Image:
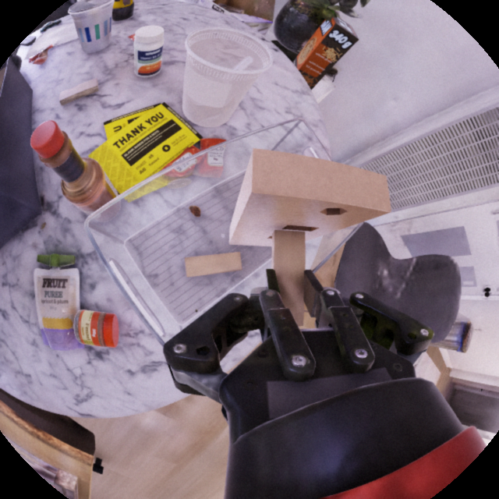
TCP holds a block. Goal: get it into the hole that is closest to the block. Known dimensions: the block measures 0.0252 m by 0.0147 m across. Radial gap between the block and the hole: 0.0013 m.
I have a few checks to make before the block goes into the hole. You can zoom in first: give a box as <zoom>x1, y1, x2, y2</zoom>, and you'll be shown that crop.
<zoom>220, 190, 350, 320</zoom>
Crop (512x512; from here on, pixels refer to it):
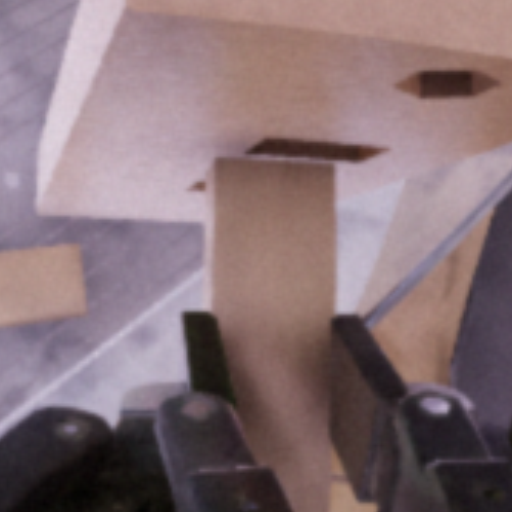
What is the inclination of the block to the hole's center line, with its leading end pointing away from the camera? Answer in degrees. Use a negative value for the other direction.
2
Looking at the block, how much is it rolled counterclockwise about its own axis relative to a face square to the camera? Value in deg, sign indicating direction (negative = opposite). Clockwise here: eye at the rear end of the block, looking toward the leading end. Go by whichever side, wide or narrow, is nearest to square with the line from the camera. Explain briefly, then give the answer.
Across its leading end, its midline runs from (209, 164) to (326, 170)
Square to the camera, that would run from (209, 167) to (328, 167)
So it's rolled about 12° clockwise
So: -12
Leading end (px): (268, 167)
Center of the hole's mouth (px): (316, 150)
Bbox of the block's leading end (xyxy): [205, 156, 336, 177]
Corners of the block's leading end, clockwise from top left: (214, 156), (336, 162), (317, 177), (205, 172)
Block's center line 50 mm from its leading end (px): (265, 409)
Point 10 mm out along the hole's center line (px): (317, 198)
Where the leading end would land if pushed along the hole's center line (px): (268, 150)
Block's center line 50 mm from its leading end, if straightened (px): (264, 408)
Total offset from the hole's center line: 10.2 mm
